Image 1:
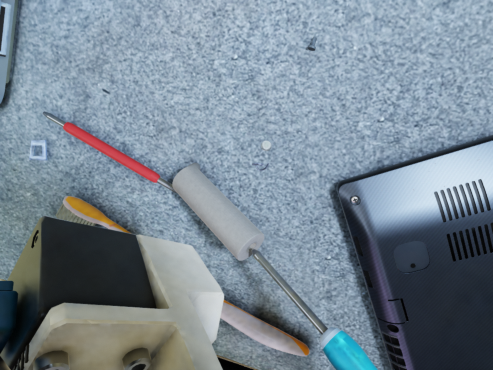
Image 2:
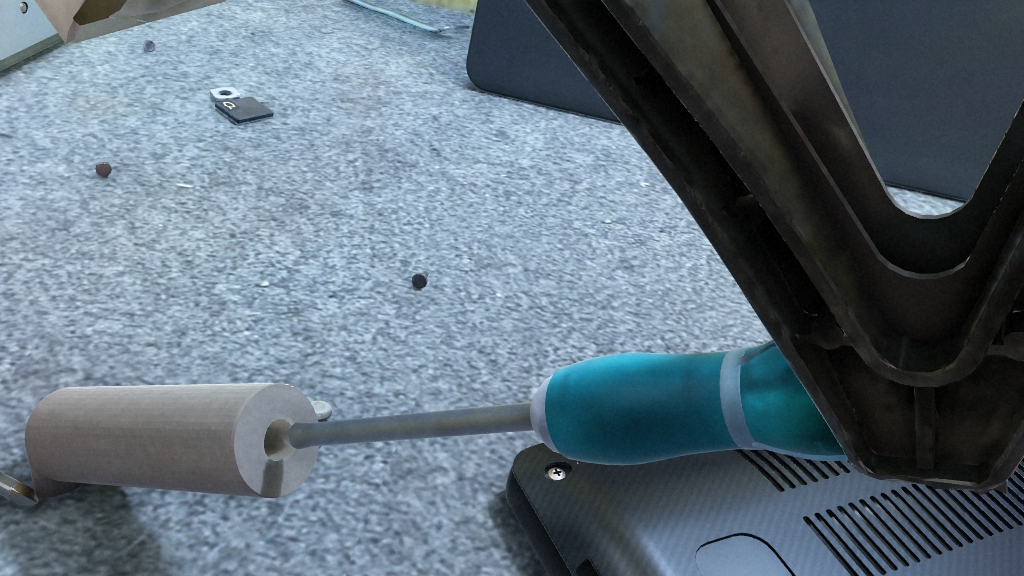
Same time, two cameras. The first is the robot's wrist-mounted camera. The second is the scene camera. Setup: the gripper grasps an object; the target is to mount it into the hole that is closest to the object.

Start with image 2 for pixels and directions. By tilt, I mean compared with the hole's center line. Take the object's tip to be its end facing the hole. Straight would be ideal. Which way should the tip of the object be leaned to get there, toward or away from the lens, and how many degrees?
Toward the lens, 2°
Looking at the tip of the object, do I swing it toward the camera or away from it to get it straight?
Toward
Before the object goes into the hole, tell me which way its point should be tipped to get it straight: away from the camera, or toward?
Toward
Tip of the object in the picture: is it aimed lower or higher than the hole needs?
lower
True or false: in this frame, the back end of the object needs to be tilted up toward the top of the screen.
False
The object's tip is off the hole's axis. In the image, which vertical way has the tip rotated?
Down
